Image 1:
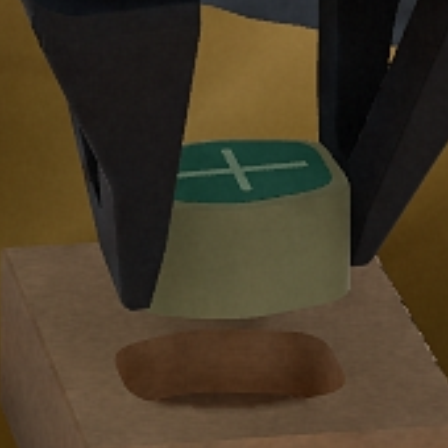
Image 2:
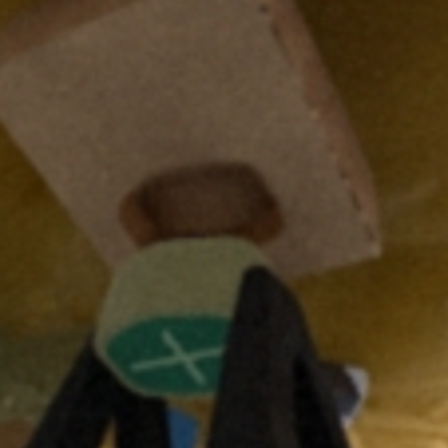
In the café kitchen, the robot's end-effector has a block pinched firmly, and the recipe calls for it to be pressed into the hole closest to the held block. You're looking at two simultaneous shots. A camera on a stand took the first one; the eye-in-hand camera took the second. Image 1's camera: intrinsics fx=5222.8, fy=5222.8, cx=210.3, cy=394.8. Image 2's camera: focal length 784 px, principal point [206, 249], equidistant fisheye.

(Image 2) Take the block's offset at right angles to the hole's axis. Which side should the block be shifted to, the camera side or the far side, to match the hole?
The camera side, 3.5 mm.

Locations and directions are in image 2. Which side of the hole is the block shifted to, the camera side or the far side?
The far side, 3.5 mm.

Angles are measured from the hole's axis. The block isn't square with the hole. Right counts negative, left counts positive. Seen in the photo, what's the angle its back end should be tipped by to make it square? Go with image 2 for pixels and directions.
-2°

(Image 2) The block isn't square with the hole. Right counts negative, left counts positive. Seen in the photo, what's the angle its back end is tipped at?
2°

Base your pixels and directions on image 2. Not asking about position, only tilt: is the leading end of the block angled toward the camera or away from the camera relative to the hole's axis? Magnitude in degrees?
Toward, 1°

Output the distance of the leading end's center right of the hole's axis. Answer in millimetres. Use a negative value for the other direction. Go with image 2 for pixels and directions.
1.6

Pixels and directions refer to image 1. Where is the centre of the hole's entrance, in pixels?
[229, 367]

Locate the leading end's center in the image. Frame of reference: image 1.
[234, 279]

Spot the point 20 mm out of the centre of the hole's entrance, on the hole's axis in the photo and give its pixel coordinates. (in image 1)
[233, 235]

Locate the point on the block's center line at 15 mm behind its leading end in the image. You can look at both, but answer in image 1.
[233, 178]

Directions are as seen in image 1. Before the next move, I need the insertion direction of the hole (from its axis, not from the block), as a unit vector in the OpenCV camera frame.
[-0.03, 0.90, 0.44]

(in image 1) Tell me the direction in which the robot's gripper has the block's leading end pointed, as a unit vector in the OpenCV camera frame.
[0.01, 0.90, 0.44]

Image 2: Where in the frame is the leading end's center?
[196, 288]

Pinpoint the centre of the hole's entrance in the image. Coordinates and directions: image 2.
[199, 217]

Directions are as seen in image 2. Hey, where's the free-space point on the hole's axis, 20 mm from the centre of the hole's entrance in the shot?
[186, 293]

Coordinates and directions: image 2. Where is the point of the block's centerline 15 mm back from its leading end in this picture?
[182, 352]

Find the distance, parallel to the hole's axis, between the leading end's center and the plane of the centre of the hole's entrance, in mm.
15.1 mm

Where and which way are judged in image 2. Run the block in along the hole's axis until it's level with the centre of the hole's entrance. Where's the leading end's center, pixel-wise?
[205, 232]

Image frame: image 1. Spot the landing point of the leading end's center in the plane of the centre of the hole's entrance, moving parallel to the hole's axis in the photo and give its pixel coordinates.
[230, 379]
